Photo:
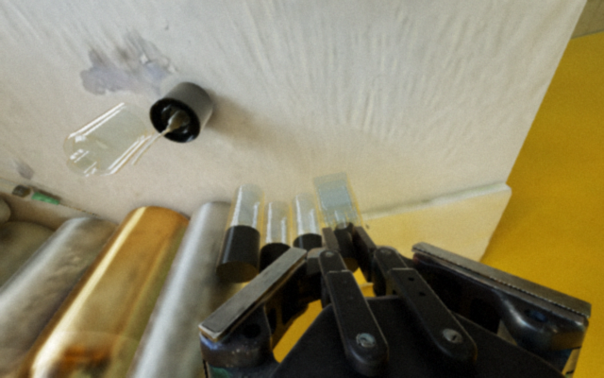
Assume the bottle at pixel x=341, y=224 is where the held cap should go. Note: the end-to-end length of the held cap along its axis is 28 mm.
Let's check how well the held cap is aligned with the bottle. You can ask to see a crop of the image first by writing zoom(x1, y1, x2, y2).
zoom(290, 190, 390, 290)
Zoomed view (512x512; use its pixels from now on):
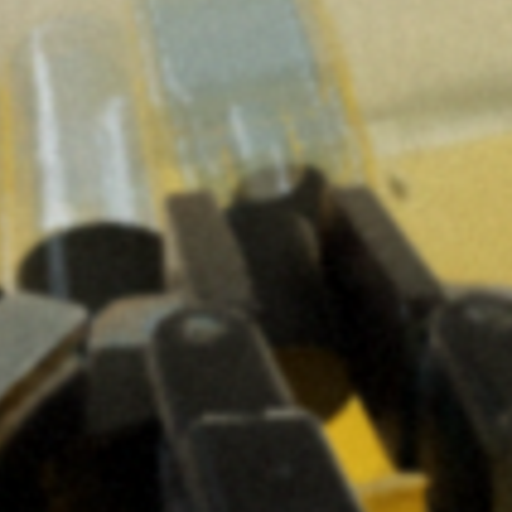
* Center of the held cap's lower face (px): (250, 247)
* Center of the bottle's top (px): (266, 175)
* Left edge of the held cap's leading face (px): (189, 261)
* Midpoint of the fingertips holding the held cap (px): (265, 250)
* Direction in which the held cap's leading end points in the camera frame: [-0.04, -0.53, 0.85]
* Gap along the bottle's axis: 18.0 mm
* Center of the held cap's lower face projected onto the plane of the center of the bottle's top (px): (229, 160)
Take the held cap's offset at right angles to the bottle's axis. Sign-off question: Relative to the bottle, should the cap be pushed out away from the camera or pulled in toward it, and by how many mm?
Out away from the camera, 5.9 mm
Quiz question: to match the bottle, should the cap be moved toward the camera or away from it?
Away from it
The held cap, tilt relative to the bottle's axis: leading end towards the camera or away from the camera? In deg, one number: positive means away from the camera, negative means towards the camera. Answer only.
7
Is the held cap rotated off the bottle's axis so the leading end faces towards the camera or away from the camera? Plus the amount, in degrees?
Away, 7°
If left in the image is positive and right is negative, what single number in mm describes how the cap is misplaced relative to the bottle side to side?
+5.4 mm
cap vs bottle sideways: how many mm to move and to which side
5.4 mm, right
